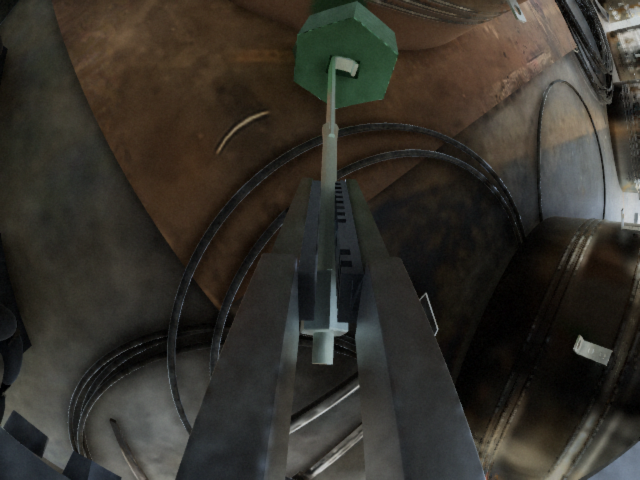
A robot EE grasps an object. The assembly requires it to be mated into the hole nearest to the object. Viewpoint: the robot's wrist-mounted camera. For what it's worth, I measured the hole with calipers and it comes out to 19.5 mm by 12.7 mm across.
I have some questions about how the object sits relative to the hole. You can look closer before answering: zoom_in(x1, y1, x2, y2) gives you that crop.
zoom_in(280, 20, 380, 120)
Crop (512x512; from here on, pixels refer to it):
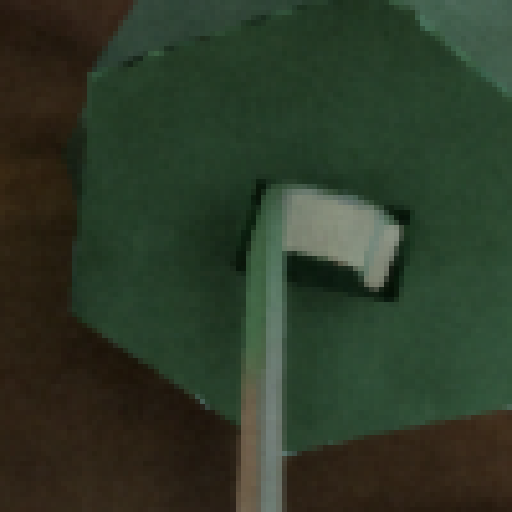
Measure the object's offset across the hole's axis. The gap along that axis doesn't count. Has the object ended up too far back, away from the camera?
No
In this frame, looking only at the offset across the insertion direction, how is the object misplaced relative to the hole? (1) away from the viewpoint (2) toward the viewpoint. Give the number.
2
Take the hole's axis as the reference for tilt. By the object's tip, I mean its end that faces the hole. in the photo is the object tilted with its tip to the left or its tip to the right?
left
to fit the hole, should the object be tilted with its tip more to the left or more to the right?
right
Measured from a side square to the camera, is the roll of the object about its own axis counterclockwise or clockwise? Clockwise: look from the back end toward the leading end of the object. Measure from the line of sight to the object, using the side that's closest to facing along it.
Clockwise
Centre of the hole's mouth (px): [323, 241]
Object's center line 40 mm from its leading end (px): [331, 411]
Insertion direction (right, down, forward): [0.15, -0.87, 0.46]
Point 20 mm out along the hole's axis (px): [306, 325]
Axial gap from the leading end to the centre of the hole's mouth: 1.4 mm
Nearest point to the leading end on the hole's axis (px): [322, 247]
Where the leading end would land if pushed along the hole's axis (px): [324, 214]
